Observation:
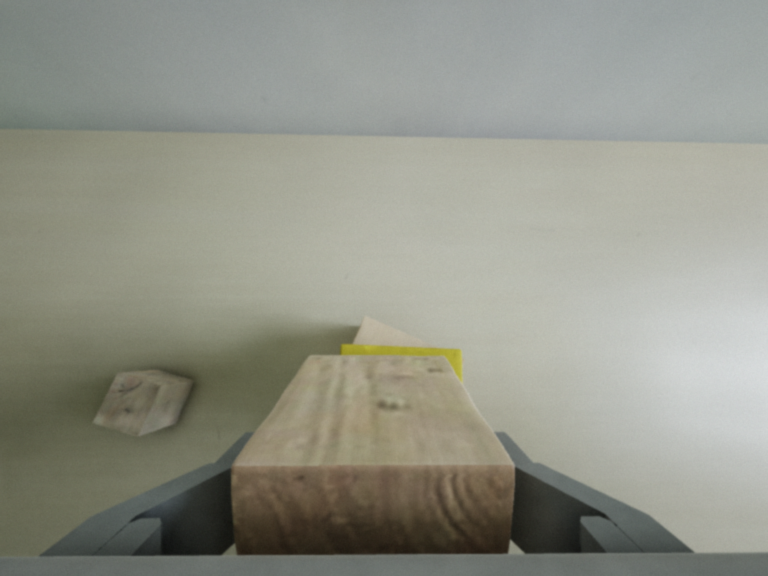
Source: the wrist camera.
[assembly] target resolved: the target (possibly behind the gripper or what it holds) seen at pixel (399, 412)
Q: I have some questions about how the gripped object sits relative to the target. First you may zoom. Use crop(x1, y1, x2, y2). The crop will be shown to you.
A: crop(190, 266, 500, 576)
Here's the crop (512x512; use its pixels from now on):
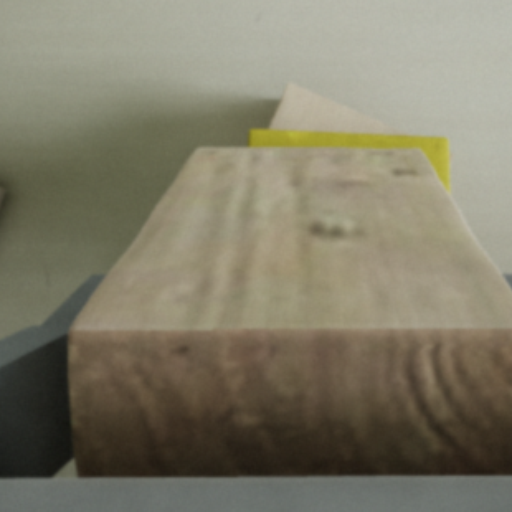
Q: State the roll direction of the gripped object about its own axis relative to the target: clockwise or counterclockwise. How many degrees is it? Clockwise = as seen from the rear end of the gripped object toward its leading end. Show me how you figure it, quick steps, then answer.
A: Across its leading end, its midline runs from (199,250) to (416,250)
Matched to the target, that would run from (199,246) to (416,254)
So it's rolled about 2° counterclockwise
Answer: Counterclockwise, 2°
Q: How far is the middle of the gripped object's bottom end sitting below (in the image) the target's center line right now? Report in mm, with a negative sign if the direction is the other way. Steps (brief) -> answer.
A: Leading end at (308,250), target at (346,241)
Gap along the axis ≈ 21.5 mm
Pushed straight on, it lands at (308,231)
Its miss has a component of 10.8 px up in the image
Scale that way ≈ 3.91 px/mm
Offset = 10.8 / 3.91 = 2.8 mm
Answer: -2.8
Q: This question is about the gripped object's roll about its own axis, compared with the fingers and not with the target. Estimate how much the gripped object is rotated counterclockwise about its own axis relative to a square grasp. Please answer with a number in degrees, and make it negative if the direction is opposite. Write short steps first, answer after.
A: Across its leading end, its midline runs from (199,250) to (416,250)
Square in the fingers, that would run from (199,250) to (416,250)
So it's rolled about 0°
Answer: 0
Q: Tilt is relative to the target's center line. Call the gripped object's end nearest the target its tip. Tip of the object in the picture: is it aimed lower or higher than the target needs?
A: higher
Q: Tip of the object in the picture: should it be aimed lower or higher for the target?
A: lower
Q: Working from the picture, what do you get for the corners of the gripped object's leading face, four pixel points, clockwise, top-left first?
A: (196,145), (420,146), (412,348), (202,348)
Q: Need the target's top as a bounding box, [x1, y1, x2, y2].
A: [228, 127, 457, 370]
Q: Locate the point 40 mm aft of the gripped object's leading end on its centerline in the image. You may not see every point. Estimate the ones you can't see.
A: (304,435)
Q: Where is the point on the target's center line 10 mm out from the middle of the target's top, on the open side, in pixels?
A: (350,250)
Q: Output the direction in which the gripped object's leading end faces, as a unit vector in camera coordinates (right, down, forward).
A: [-0.02, -0.12, 0.99]
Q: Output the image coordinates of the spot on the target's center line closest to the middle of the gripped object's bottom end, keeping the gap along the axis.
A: (354,263)
